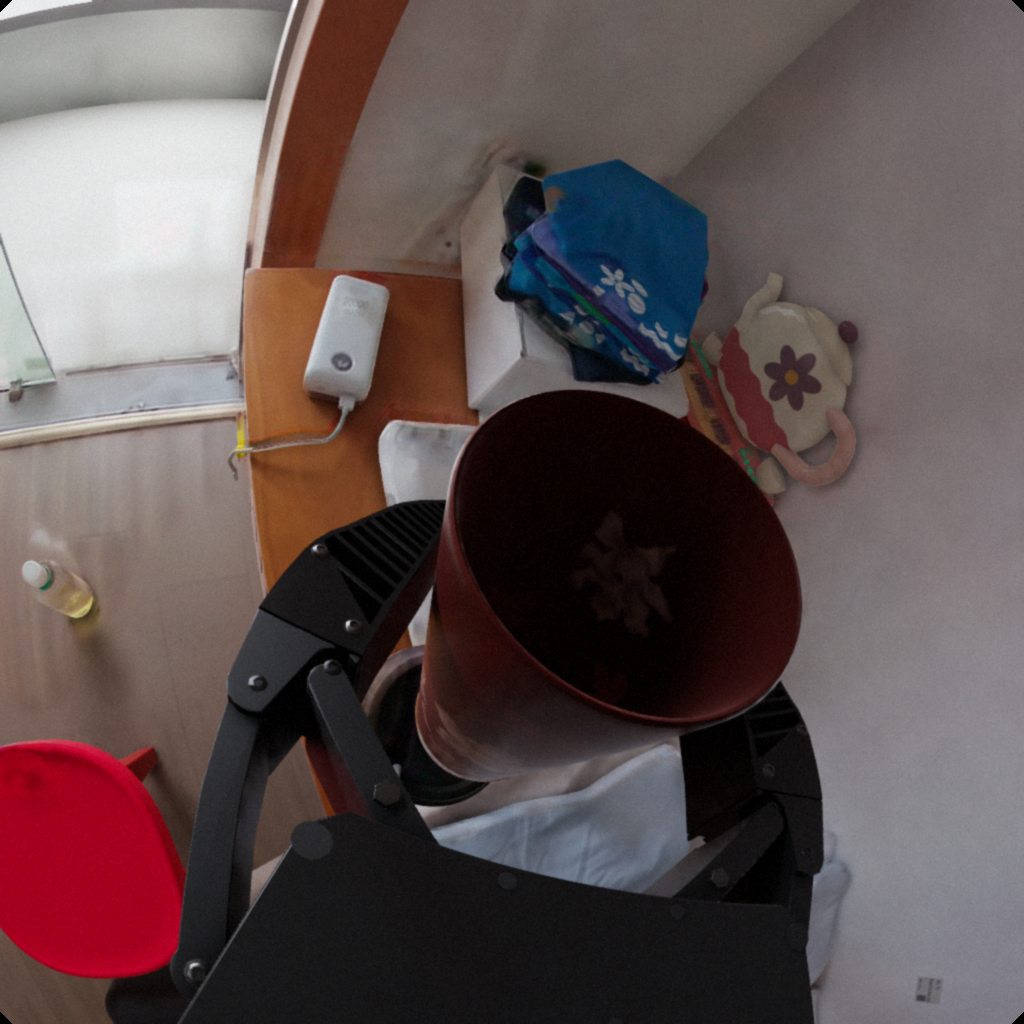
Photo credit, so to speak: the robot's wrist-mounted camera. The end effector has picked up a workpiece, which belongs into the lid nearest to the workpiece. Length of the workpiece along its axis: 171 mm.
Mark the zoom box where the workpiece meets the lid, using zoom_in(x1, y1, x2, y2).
zoom_in(240, 350, 860, 970)
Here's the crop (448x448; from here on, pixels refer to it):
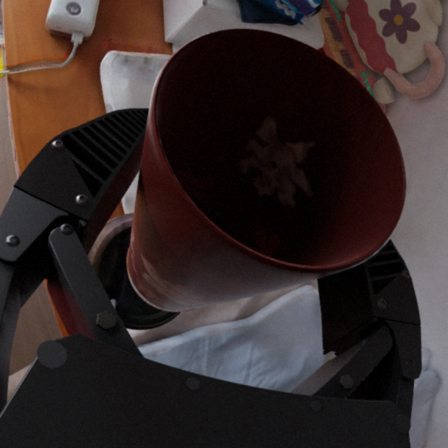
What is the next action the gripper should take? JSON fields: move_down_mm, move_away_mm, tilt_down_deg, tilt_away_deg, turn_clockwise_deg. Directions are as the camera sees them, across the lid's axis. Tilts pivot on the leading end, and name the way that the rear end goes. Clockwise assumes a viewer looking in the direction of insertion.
{"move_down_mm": 6.8, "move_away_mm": -11.3, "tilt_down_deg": 13, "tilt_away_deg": 14, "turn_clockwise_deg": 0}
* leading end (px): [173, 266]
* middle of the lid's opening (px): [146, 272]
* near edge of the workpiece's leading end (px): [126, 262]
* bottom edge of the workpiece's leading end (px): [169, 311]
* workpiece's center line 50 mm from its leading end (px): [191, 247]
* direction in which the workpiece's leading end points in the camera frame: [-0.26, 0.59, 0.77]
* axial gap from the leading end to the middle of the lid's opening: 21.1 mm
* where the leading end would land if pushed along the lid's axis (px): [161, 265]
